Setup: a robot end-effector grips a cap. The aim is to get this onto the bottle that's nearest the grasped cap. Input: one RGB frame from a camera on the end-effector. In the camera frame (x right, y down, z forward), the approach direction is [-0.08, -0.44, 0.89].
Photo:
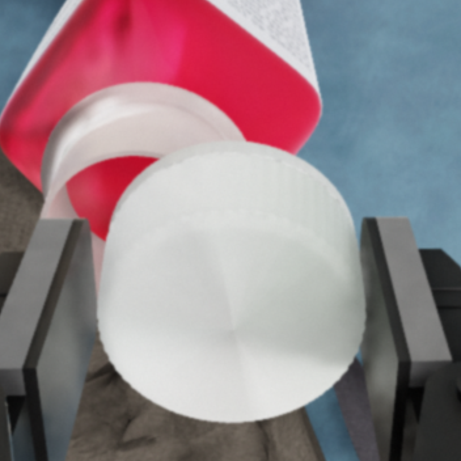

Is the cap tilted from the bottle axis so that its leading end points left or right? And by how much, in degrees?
0.5° left
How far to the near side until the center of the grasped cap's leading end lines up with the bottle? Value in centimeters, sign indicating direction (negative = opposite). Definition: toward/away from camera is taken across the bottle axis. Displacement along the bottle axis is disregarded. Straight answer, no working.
-0.49
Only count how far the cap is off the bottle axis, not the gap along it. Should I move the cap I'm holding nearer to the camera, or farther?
I should move it farther.
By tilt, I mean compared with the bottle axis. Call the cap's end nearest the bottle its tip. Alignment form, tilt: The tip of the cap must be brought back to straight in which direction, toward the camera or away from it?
The tip must be brought back 3.8° away from the camera.
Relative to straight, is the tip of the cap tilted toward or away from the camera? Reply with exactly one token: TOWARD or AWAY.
TOWARD
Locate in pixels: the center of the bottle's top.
(140, 241)
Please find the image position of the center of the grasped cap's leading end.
(233, 249)
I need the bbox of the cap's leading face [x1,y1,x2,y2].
[108, 140, 355, 344]
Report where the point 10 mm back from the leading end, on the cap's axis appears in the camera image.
(233, 286)
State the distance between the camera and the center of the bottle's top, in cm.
16.4 cm
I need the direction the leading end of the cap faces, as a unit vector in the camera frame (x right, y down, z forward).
[-0.08, -0.50, 0.86]
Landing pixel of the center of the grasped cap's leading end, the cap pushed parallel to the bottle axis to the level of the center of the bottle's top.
(234, 226)
